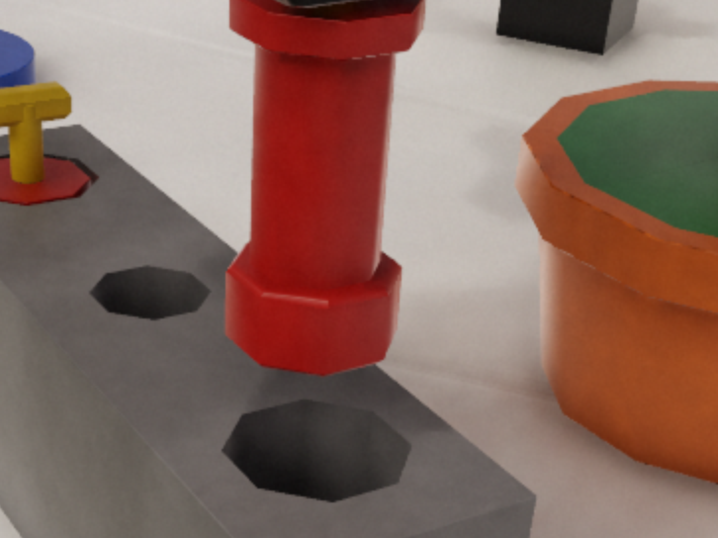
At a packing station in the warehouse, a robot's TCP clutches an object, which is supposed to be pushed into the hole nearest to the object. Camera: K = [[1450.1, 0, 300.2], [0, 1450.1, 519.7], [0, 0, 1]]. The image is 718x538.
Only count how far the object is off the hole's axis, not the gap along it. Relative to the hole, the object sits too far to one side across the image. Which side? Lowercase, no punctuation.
left
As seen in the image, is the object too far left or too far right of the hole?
Too far left
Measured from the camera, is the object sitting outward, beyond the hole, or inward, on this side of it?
Outward
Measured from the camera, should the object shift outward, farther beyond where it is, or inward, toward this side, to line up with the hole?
Inward
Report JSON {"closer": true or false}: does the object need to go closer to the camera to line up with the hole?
{"closer": true}
